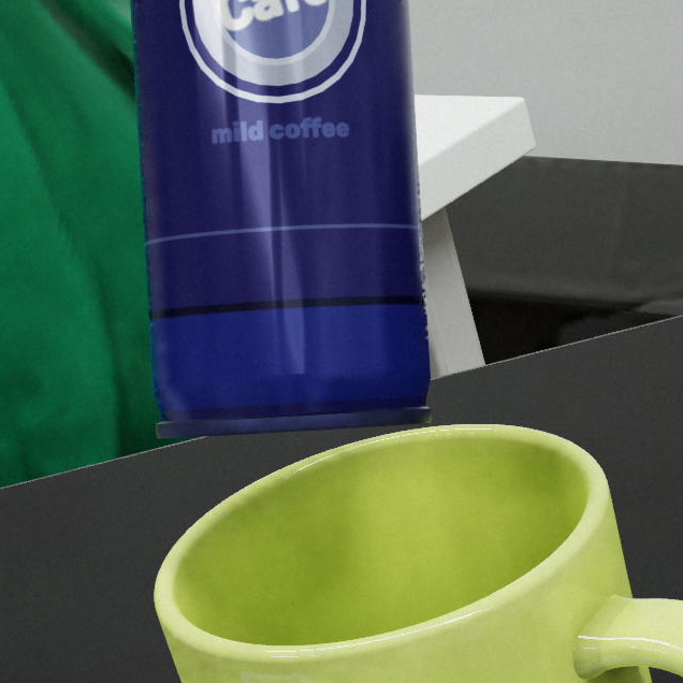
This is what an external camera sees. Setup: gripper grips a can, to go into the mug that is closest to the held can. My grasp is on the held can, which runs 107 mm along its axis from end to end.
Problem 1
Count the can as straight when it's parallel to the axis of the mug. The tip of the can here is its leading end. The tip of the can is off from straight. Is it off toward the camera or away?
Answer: toward
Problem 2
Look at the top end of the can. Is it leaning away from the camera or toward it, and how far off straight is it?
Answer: Away from the camera, 22.6 degrees
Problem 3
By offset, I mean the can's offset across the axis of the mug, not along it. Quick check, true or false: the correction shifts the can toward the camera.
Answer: True
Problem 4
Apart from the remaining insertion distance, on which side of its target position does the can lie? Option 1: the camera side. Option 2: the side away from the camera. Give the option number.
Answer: 2
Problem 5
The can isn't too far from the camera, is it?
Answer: Yes, it is.
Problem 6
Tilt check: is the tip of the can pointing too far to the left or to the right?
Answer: left
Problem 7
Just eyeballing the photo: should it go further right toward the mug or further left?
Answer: It should go further right.
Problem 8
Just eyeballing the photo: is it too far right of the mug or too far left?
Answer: It's too far left.
